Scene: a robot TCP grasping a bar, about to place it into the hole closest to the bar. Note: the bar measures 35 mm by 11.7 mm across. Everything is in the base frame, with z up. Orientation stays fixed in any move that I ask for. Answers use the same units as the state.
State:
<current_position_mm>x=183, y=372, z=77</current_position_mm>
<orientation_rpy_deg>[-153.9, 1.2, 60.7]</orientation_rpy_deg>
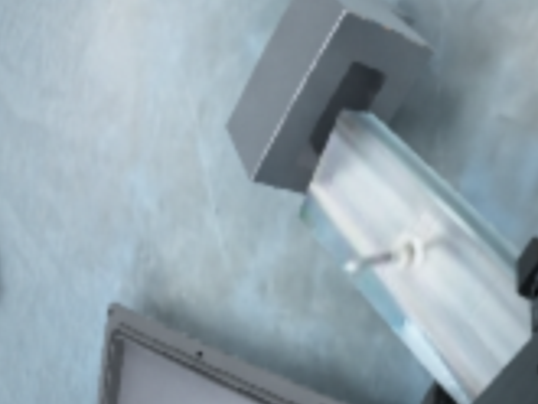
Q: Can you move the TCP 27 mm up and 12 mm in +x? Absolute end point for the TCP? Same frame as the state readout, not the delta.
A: x=195, y=372, z=104
